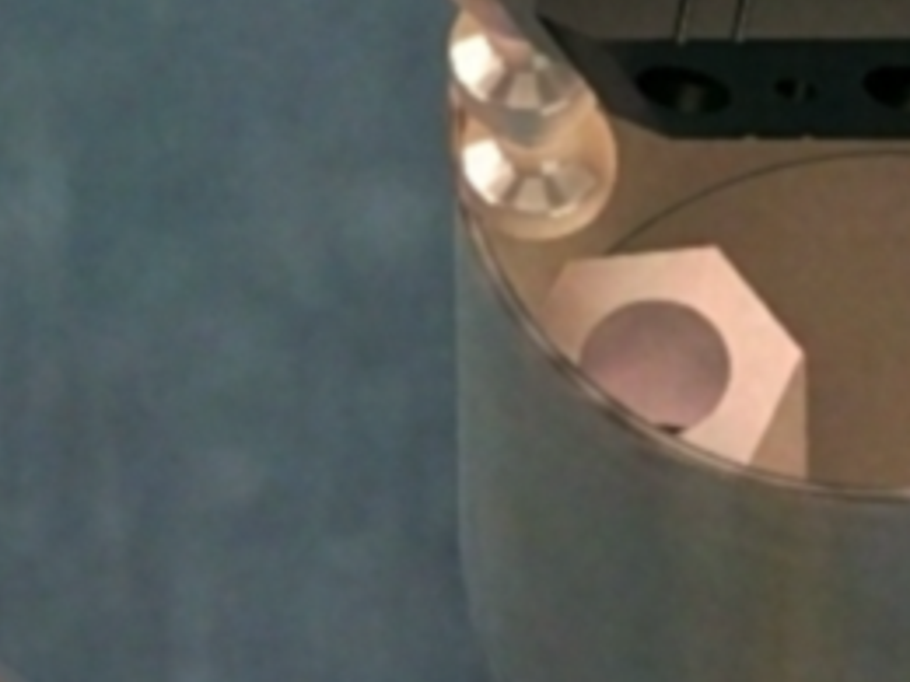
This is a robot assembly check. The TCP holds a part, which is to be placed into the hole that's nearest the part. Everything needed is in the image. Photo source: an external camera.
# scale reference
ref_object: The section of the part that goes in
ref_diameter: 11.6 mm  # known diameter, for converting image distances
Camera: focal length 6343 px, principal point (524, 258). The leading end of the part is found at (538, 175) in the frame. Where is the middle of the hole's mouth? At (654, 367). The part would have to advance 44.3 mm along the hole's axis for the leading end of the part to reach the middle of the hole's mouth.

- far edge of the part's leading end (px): (533, 107)
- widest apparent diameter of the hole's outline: 153 px
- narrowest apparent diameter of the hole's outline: 137 px
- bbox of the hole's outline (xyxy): [578, 299, 731, 436]
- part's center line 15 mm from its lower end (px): (531, 80)
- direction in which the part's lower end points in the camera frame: [0.04, 0.45, 0.89]
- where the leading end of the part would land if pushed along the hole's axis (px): (562, 429)
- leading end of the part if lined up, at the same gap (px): (638, 109)
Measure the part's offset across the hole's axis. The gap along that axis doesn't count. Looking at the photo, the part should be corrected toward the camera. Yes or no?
No
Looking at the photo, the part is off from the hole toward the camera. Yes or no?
Yes
